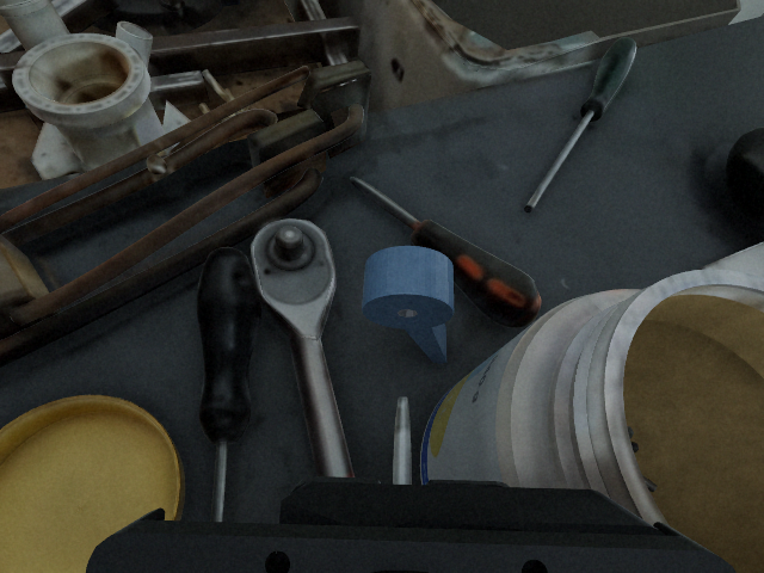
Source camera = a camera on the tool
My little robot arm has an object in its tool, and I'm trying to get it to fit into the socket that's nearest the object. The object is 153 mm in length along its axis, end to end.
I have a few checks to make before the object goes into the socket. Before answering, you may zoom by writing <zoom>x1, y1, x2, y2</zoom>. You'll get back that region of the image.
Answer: <zoom>290, 260, 510, 480</zoom>
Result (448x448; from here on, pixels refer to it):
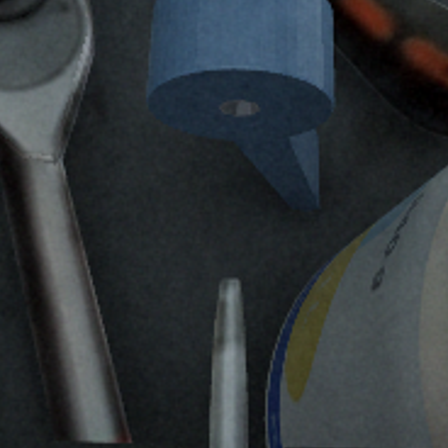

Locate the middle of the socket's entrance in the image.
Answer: (239, 108)

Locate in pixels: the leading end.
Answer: (230, 277)

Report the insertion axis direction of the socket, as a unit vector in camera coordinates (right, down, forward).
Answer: [0.05, -0.90, 0.44]

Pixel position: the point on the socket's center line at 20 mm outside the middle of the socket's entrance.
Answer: (236, 201)

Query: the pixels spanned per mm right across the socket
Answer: 4.8

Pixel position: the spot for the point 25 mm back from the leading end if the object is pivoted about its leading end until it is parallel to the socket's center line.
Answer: (226, 417)

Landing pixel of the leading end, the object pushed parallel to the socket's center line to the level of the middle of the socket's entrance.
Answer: (235, 111)

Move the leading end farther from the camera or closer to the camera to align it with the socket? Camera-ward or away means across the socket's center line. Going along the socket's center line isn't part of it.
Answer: closer

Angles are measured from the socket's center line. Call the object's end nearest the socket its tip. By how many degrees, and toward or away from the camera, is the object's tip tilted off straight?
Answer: 9 degrees, toward the camera.

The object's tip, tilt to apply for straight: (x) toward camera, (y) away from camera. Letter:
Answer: y
